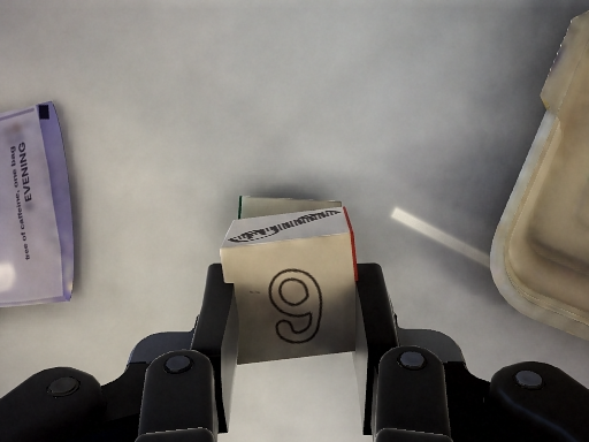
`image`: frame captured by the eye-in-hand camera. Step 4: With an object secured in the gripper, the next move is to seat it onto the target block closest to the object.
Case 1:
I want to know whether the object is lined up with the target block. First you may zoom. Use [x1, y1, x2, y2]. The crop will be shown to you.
[180, 130, 400, 350]
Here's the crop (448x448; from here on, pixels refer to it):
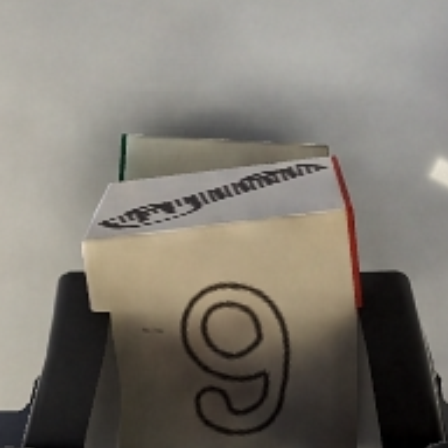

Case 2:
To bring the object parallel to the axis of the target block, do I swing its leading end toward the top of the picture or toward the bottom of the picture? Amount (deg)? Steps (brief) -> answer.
Leading end at [234, 273]
20 mm back along its center line: [233, 319]
If it were straight, that would be at [229, 287]
The difference has a component of 32.4 px toward the bottom of the picture
At about 8.36 px/mm, that's 32.4 / 8.36 = 3.9 mm
Its back end leans asin(3.9 / 20) = 11° that way, so its leading end points toward the top of the picture
Answer: 11 degrees down

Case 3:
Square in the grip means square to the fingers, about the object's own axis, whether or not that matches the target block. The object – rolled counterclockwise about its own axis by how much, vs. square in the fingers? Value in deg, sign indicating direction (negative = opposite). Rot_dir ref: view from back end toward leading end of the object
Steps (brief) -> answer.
Across its leading end, its midline runs from [121, 286] to [347, 259]
Square in the fingers, that would run from [119, 274] to [348, 272]
So it's rolled about 7° counterclockwise
Answer: 7

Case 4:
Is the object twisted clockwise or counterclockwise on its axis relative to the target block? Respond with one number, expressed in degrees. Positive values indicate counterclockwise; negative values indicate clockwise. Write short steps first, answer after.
Across its leading end, its midline runs from [121, 286] to [347, 259]
Matched to the target block, that would run from [120, 266] to [347, 279]
So it's rolled about 10° counterclockwise
Answer: 10

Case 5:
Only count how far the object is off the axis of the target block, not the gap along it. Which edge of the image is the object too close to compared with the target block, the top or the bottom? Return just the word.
bottom

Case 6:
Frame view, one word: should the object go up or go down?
up

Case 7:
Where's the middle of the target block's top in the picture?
[219, 238]

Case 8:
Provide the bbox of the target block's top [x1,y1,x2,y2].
[108, 132, 330, 345]

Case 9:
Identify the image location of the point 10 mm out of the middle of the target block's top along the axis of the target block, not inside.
[216, 242]

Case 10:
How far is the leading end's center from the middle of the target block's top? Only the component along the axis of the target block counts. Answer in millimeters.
Hard to tell from nearly end-on: roughly 8 to 28 mm. A look from the side would help.

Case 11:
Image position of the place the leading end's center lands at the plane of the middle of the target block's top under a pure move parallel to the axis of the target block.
[237, 262]
